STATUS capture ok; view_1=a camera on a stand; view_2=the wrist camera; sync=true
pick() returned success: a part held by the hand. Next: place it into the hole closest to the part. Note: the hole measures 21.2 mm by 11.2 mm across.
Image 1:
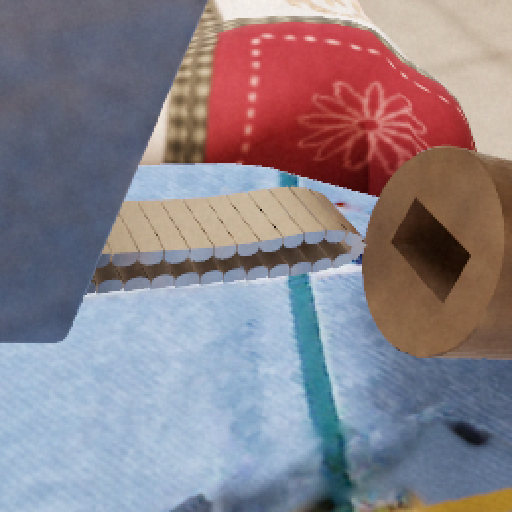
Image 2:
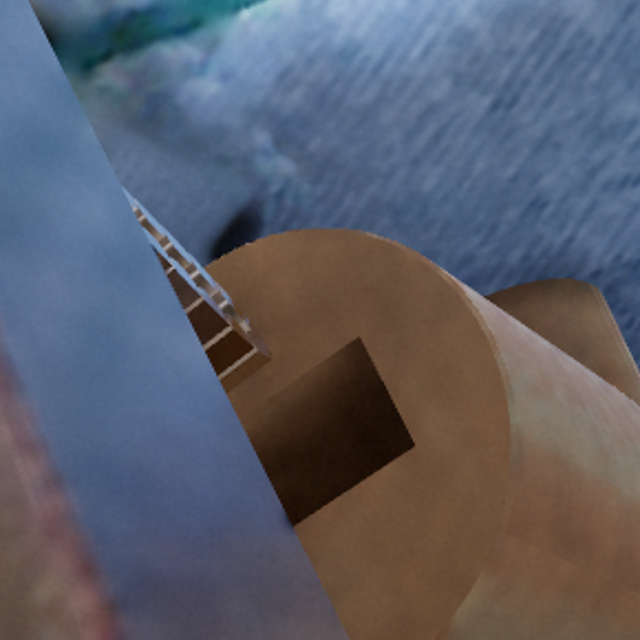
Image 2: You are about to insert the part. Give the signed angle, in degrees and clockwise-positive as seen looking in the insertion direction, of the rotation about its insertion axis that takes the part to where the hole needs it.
+7°
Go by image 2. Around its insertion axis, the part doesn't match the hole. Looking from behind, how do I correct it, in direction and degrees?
Clockwise by 7°
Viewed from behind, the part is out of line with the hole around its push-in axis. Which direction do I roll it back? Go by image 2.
Clockwise
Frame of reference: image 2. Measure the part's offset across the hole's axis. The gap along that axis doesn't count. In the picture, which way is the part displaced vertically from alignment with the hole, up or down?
Down
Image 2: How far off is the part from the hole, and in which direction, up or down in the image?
0.8 mm down
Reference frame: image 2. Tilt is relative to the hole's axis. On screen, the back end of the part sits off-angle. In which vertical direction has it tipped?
Up
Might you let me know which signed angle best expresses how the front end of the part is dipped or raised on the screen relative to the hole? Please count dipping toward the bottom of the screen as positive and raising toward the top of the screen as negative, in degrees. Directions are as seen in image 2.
+13°
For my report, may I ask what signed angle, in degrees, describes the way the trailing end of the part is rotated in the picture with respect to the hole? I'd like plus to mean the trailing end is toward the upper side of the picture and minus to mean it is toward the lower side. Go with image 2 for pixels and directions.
+13°
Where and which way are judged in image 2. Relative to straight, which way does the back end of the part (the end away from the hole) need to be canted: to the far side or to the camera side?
Camera side
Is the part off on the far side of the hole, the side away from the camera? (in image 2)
No
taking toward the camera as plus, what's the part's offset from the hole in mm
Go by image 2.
+2.1 mm
